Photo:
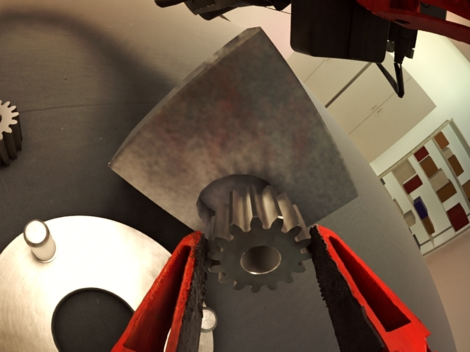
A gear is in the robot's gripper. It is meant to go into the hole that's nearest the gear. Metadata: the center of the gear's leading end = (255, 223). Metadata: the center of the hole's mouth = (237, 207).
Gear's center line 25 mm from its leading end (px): (260, 260)
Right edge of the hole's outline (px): (278, 200)
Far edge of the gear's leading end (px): (259, 255)
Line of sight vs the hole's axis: 45 deg
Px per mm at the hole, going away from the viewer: 1.4
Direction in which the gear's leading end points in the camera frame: [-0.01, -0.39, 0.92]
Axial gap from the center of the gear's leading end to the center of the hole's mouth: 0.0132 m
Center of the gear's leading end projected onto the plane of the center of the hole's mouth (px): (252, 204)

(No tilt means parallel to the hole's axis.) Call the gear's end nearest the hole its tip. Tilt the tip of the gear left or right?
Left

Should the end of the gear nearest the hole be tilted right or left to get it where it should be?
left

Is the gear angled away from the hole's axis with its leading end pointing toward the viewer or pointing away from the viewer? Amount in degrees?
Away, 14 deg

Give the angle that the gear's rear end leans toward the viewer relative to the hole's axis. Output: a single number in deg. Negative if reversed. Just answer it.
14
